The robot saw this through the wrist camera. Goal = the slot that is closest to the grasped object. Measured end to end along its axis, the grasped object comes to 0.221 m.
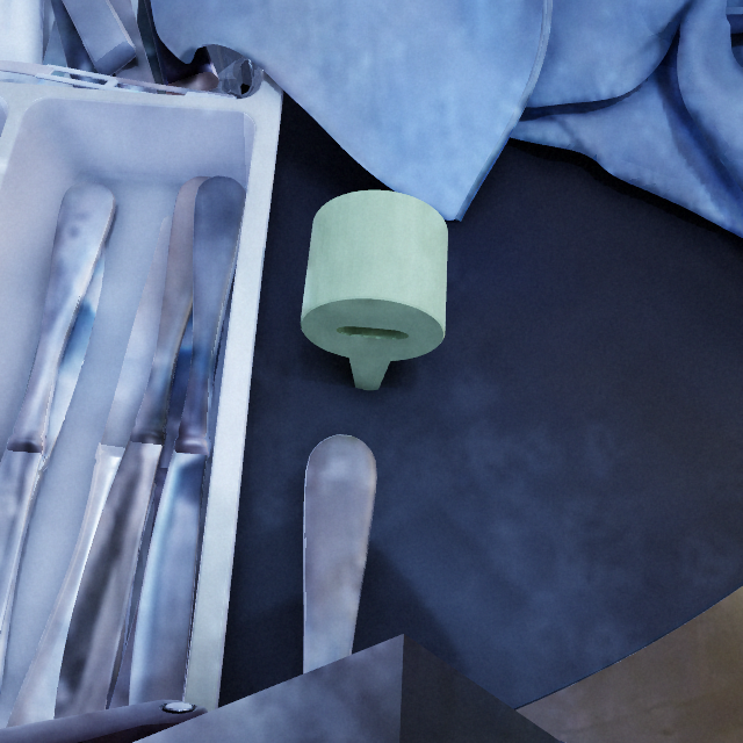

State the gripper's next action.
Swing the grasped object's tail end 6° farther from the camera, pivoting on its leading end. Move the grasped object 6.0 mm right and 5.4 mm closer to the camera. Then push it straight in.
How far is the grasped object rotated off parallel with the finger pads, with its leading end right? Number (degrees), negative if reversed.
-1
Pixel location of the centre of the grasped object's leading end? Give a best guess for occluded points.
(344, 435)
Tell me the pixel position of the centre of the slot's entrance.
(372, 333)
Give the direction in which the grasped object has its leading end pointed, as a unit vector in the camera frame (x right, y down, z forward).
[0.05, -0.88, 0.47]
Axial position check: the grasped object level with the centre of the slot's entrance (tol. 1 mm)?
no
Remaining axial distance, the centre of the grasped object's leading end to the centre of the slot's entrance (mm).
32.8 mm
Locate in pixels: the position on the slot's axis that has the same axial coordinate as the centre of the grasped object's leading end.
(364, 432)
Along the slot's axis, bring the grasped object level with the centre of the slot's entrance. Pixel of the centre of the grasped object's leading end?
(353, 338)
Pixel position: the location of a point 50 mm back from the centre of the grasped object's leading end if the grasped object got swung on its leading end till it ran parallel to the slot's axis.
(328, 609)
